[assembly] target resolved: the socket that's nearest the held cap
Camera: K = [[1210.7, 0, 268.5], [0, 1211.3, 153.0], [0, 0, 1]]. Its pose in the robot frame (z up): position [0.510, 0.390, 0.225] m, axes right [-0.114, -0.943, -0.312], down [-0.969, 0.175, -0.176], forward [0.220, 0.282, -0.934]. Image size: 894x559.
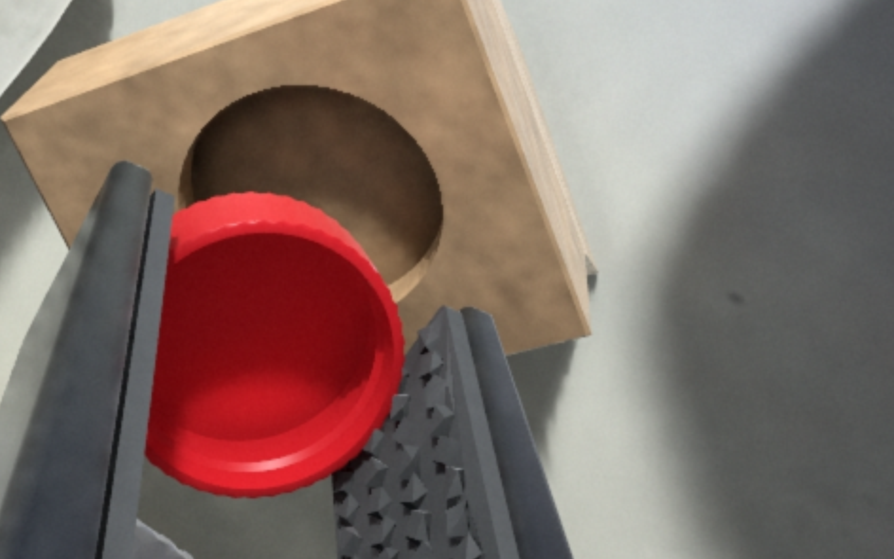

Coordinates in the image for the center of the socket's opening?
(308, 210)
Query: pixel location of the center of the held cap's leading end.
(245, 321)
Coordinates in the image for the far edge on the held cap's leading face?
(208, 445)
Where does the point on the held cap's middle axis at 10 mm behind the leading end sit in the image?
(257, 358)
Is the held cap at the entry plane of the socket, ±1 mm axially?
no
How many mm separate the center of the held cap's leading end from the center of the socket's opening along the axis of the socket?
31.7 mm
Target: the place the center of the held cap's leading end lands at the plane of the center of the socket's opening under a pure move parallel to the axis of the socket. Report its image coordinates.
(294, 195)
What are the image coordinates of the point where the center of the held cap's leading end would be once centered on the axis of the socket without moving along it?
(261, 339)
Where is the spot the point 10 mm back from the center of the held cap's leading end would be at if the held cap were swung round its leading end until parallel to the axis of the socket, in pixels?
(224, 373)
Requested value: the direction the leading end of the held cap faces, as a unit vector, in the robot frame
[0.46, 0.36, -0.81]
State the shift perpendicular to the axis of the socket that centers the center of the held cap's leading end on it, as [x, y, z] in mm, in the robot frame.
[-2.0, -1.2, -1.4]
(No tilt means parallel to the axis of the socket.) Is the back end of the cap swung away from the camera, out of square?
No
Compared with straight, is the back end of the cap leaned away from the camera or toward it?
Toward the camera
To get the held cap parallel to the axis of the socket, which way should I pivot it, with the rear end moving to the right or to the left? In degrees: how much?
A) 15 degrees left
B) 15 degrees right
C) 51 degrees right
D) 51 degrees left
A
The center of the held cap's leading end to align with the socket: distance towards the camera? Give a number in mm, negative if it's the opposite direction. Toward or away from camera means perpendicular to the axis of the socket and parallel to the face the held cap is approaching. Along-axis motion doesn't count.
-1.4
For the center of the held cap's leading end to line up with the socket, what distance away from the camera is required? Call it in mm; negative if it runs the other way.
1.4
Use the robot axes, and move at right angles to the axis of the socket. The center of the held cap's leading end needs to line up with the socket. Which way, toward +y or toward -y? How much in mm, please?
-y, 1.2 mm
